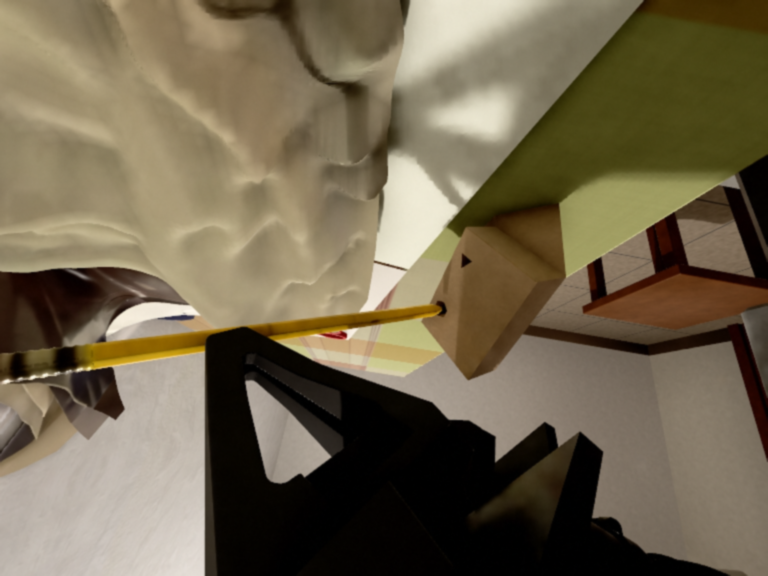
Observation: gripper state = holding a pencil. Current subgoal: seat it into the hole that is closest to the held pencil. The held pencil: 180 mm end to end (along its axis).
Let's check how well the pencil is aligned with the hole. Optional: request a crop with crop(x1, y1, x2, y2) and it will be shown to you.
crop(370, 260, 470, 360)
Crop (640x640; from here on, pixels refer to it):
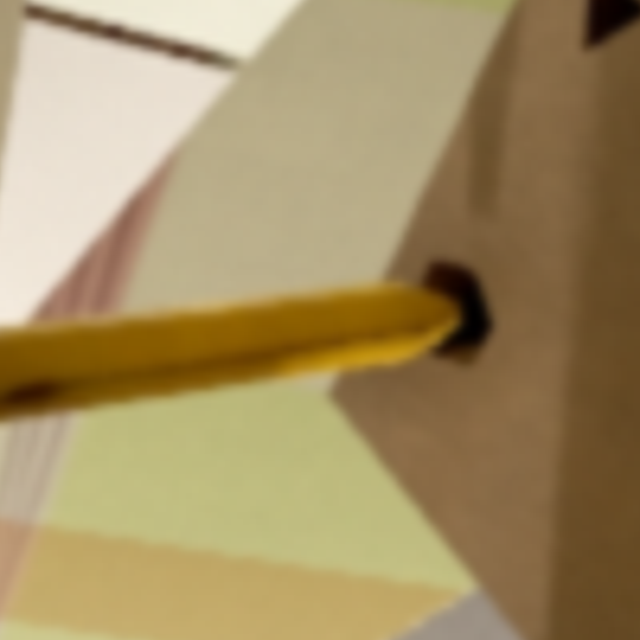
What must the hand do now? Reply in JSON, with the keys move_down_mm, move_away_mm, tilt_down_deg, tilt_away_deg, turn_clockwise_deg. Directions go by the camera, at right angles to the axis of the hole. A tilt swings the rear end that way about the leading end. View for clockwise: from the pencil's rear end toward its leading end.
{"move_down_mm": 0.0, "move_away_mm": 2.0, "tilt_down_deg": 2, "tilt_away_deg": 8, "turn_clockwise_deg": 0}
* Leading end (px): x=451, y=312
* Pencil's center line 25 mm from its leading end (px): x=276, y=336
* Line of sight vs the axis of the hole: 48 degrees
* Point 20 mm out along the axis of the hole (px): x=297, y=341
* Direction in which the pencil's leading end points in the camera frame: [0.76, -0.04, 0.65]
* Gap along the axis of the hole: 1.9 mm
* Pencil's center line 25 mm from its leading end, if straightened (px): x=252, y=350
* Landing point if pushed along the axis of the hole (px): x=465, y=309
